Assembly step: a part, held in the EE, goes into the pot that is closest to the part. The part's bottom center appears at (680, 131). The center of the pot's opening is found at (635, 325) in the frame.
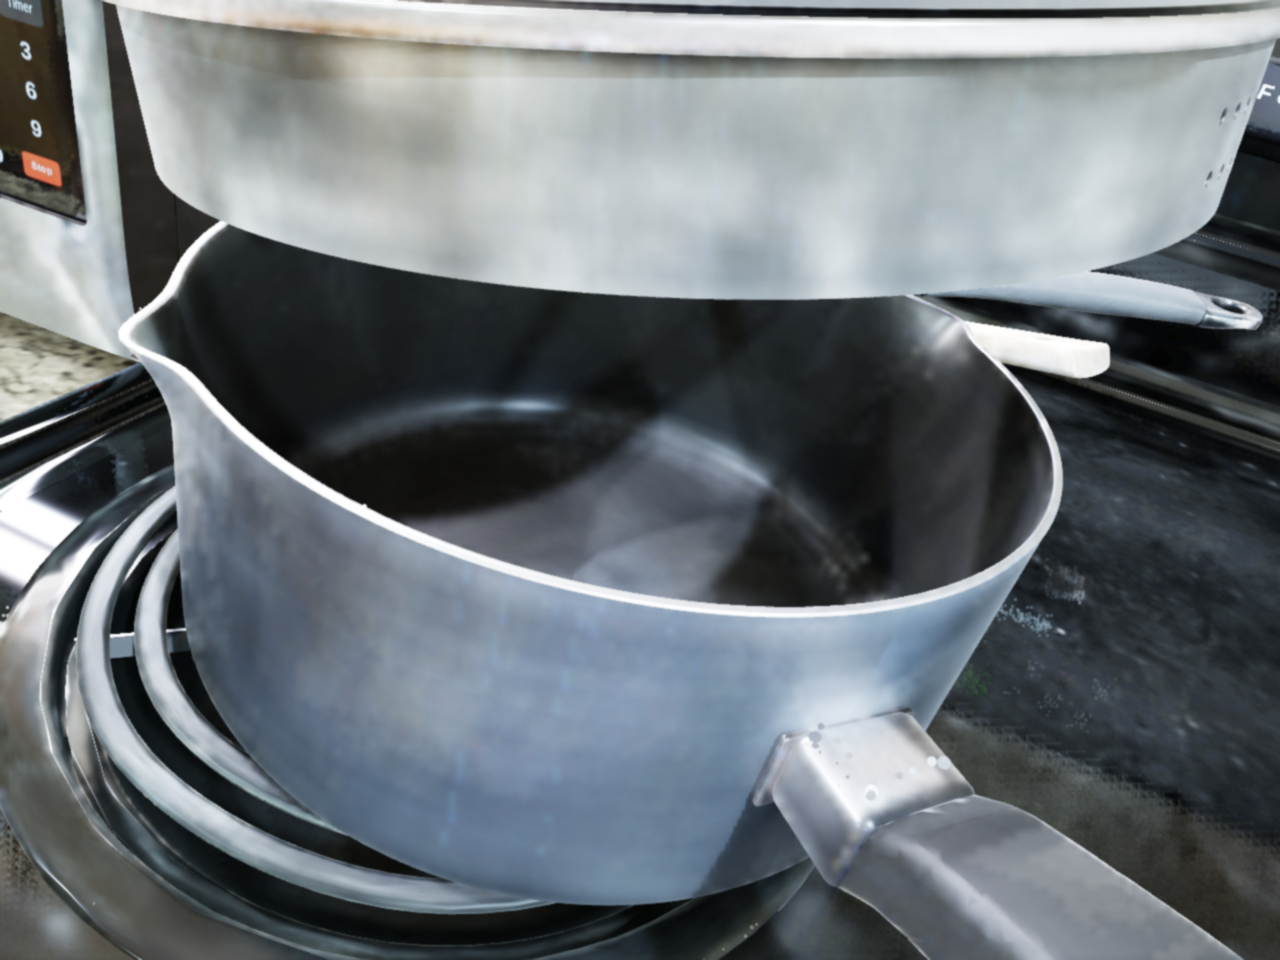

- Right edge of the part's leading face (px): (1172, 153)
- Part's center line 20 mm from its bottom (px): (686, 23)
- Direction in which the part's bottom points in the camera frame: [-0.03, 0.85, 0.52]
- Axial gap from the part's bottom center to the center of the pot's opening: 48.0 mm
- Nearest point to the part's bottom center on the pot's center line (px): (681, 121)
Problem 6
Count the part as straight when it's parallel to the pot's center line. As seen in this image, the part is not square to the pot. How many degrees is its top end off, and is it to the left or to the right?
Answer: 10 degrees, to the left
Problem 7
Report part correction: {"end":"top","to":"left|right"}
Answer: {"end":"top","to":"right"}
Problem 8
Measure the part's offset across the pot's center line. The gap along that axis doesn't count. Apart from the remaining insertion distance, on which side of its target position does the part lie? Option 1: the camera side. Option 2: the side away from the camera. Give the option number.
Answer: 1
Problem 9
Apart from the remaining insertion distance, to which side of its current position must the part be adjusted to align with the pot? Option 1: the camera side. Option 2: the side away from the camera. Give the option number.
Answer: 2
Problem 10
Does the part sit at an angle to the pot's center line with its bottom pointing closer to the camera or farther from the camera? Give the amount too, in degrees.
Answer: Closer, 1°
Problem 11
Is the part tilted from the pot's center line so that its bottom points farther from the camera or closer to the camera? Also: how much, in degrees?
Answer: Closer, 1°
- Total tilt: 10°
